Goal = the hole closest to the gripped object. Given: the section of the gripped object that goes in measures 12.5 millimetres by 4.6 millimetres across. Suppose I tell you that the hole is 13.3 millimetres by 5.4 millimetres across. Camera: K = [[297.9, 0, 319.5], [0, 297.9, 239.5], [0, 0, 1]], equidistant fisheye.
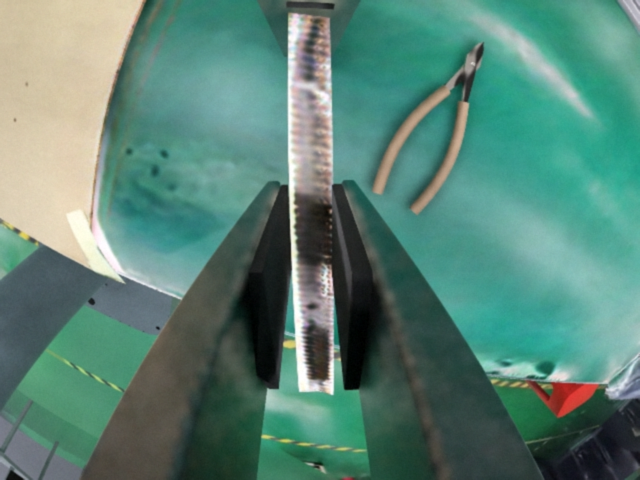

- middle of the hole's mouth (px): (309, 5)
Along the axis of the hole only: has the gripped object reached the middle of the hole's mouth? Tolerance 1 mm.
yes
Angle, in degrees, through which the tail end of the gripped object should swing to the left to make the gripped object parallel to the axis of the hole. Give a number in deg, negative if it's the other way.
+3
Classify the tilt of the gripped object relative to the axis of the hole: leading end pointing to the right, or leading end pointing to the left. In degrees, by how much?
3 degrees left
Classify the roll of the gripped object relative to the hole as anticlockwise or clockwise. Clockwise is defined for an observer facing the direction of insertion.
clockwise
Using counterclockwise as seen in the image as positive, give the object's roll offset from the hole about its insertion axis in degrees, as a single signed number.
-5
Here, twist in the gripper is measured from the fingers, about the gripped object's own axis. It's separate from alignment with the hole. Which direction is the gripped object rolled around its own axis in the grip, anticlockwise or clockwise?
clockwise
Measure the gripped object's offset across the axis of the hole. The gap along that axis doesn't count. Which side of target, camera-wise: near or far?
Far.
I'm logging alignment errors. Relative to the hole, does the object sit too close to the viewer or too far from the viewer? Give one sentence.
It sits too far from the viewer.
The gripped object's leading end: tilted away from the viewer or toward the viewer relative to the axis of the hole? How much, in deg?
6 degrees away
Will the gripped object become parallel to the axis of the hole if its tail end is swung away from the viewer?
yes
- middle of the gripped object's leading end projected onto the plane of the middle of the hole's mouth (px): (308, 12)
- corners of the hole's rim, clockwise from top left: (284, 1), (335, 3), (333, 9), (286, 7)
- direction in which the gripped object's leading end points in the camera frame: [0.00, -0.94, -0.34]
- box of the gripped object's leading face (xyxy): [288, 12, 329, 18]
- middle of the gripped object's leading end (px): (308, 15)
